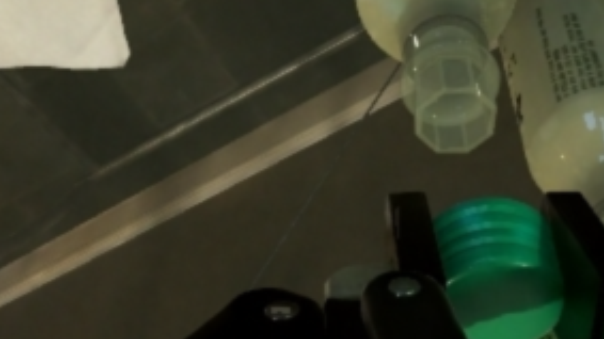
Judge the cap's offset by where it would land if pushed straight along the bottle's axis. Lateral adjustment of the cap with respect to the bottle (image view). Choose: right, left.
Left

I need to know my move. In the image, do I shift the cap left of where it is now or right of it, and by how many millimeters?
Left of it, 2 mm

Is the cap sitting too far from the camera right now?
No
